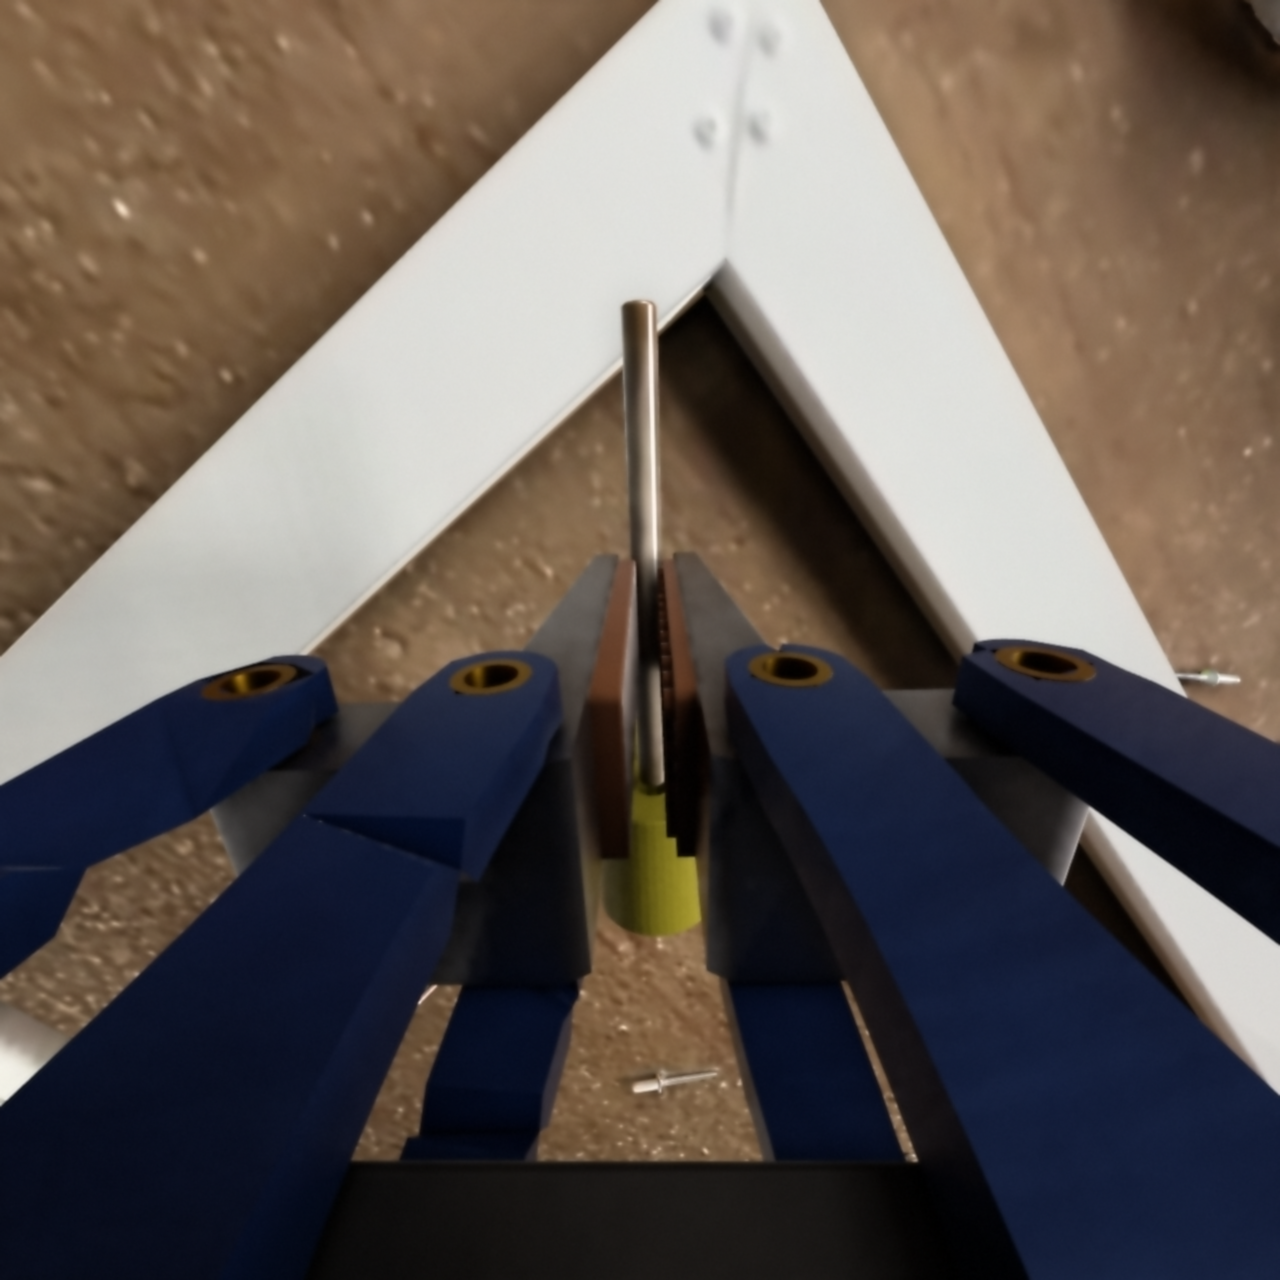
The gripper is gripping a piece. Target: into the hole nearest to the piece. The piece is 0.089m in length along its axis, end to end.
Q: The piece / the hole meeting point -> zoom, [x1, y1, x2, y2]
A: [550, 670, 710, 830]
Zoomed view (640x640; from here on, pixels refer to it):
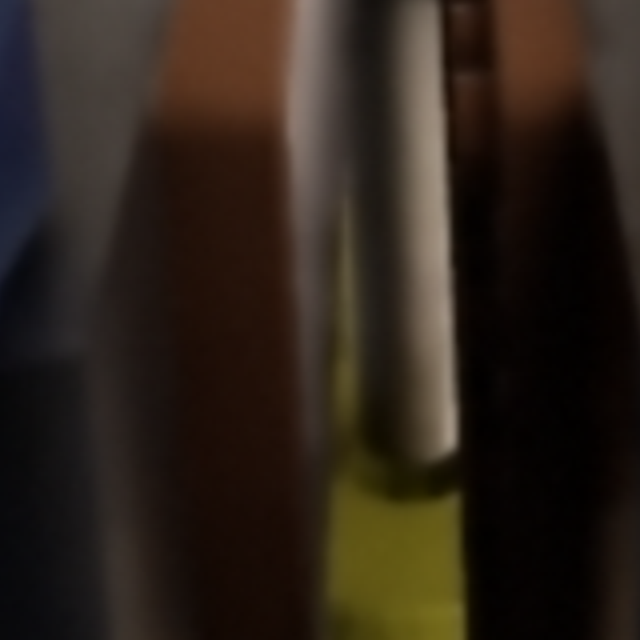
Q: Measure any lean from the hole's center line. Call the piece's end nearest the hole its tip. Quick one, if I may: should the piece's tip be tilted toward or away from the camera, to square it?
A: Toward
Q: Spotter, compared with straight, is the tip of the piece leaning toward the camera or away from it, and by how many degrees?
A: Away from the camera, 3°
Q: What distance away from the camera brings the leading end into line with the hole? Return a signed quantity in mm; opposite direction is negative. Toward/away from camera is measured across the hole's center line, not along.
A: 0.1
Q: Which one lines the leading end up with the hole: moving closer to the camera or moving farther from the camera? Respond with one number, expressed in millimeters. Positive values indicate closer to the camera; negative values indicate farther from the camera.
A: -0.1
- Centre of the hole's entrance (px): (411, 466)
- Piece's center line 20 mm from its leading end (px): (399, 102)
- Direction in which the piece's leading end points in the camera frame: [0.03, 0.94, 0.33]
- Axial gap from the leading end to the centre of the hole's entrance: 1.8 mm
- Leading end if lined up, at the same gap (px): (410, 437)
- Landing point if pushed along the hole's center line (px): (410, 467)
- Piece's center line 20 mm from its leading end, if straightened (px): (397, 93)
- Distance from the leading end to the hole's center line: 0.1 mm
